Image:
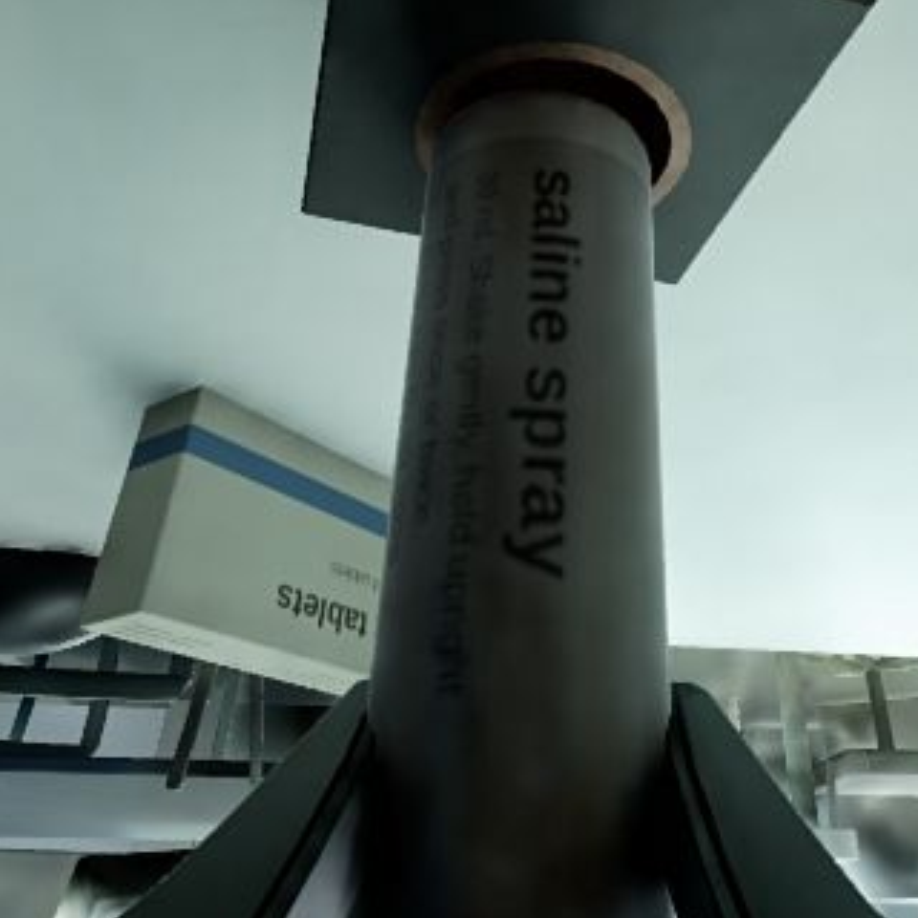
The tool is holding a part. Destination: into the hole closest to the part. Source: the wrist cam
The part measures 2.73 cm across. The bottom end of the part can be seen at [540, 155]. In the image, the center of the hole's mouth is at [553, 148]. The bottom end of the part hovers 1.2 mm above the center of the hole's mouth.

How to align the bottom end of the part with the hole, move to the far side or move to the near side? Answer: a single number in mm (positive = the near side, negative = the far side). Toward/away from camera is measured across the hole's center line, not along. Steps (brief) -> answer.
Leading end at [540, 155], hole at [553, 148]
Gap along the axis ≈ 1.2 mm
Pushed straight in, it lands at [541, 148]
Its miss has a component of 0.6 px to the far side
Scale that way ≈ 5.42 px/mm
Offset = 0.6 / 5.42 = 0.1 mm
So: 0.1
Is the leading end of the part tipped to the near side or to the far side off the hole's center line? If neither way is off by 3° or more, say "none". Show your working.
If it were straight, the part would be seen about 47° from end-on
It's seen about 52° from end-on
Its tail end leans 52 - 47 = 5° to the far side, so its leading end points to the near side
So: near side
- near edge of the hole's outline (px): [557, 58]
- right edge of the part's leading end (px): [645, 159]
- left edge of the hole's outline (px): [434, 144]
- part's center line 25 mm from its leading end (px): [534, 331]
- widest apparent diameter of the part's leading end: 212 px
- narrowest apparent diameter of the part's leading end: 131 px
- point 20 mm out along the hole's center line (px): [550, 276]
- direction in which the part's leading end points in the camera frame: [0.01, -0.85, 0.52]
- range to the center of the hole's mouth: 12.1 cm
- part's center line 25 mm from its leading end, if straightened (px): [534, 322]
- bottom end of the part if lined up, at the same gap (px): [553, 155]
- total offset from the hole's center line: 1.6 mm
